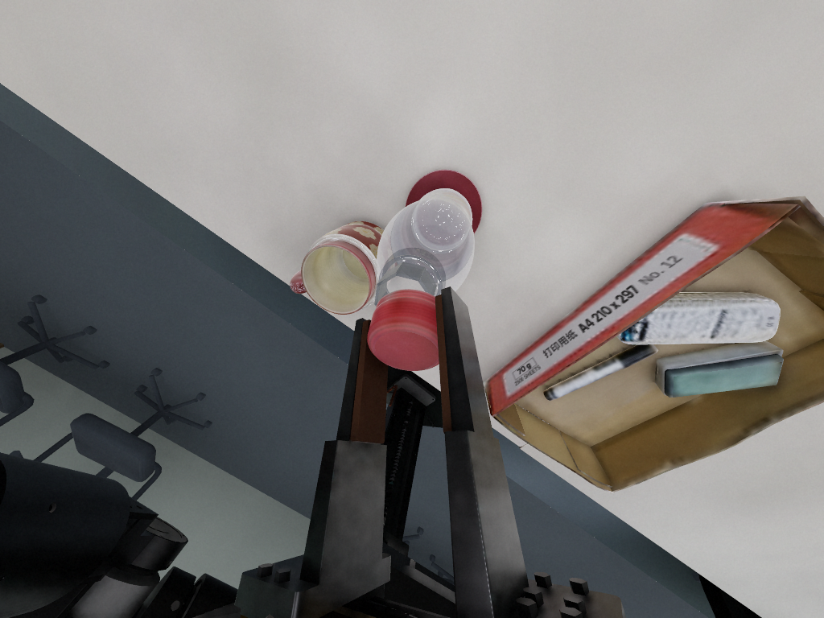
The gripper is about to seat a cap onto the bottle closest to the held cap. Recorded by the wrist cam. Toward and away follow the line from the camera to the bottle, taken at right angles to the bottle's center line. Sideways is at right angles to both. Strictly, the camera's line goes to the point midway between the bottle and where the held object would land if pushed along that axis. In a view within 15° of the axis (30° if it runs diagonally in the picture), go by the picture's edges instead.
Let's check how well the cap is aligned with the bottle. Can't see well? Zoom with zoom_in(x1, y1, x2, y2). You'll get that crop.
zoom_in(350, 250, 490, 390)
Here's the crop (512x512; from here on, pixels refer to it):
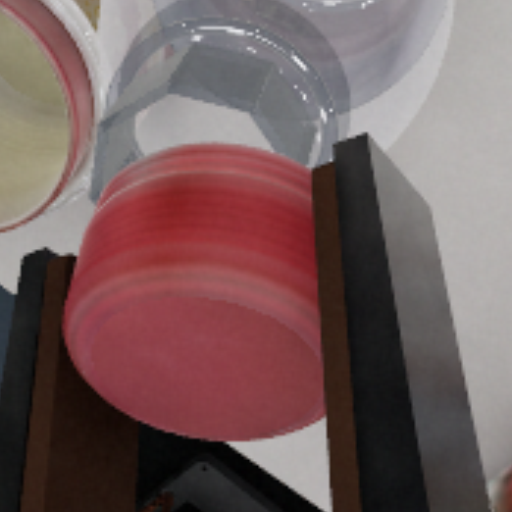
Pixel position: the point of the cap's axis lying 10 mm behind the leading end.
(217, 310)
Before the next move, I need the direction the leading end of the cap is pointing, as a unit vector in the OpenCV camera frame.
[0.13, -0.71, 0.70]
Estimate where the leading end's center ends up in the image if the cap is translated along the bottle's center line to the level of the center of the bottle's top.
(237, 220)
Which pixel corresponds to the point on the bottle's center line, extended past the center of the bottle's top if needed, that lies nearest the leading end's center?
(182, 209)
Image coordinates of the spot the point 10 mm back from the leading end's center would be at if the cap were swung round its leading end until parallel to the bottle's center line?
(211, 290)
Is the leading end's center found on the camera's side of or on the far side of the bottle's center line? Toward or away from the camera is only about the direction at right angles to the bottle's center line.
Far side
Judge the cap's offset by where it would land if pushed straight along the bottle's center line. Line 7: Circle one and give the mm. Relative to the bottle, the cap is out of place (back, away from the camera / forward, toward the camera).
Back, away from the camera, 1.8 mm
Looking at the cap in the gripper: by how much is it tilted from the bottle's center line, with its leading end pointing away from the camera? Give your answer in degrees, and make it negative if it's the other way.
-14
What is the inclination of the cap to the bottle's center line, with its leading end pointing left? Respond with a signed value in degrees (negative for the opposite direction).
+9
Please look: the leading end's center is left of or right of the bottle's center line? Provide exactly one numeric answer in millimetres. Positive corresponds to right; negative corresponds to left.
+6.4
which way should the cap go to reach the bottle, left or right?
left
